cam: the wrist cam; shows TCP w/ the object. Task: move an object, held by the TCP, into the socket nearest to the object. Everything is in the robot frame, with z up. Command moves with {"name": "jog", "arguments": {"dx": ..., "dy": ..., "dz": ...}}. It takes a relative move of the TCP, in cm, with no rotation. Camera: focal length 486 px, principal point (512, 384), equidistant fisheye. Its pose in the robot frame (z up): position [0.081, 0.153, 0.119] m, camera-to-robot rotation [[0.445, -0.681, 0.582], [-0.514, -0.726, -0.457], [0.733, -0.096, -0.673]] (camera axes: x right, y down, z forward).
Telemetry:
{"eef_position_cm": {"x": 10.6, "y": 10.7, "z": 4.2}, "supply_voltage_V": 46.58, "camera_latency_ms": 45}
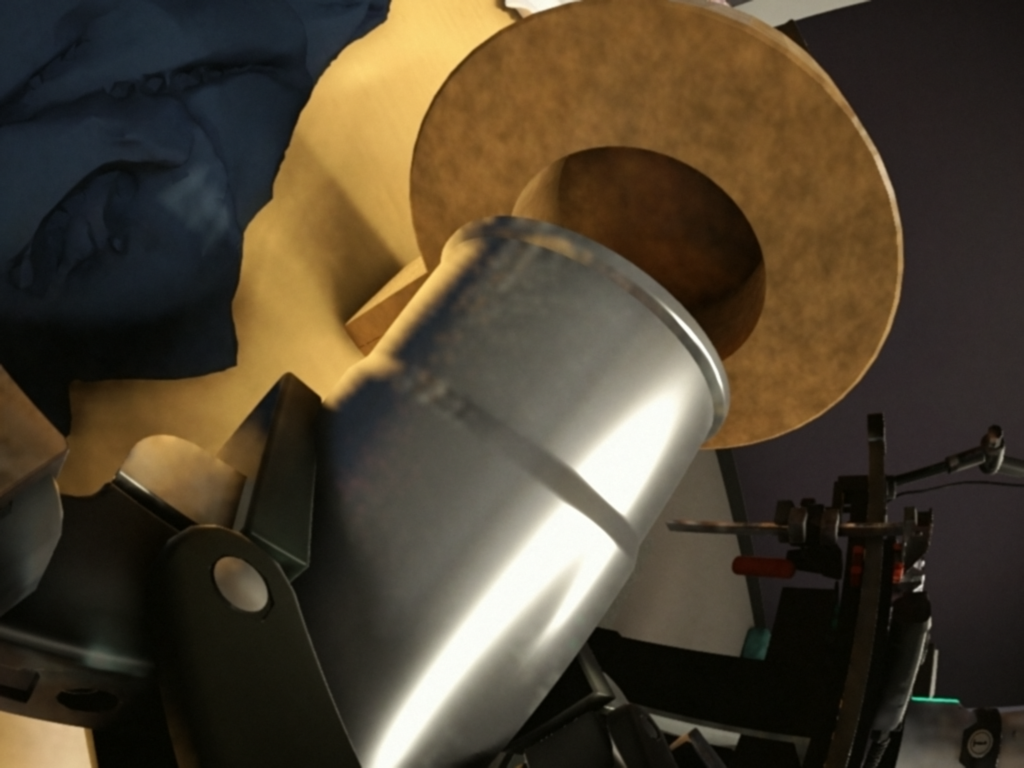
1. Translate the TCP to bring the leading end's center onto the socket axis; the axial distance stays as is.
{"name": "jog", "arguments": {"dx": 0.0, "dy": -0.2, "dz": 0.2}}

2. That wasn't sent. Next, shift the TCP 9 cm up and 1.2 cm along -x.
{"name": "jog", "arguments": {"dx": -1.2, "dy": 0.0, "dz": 9.0}}
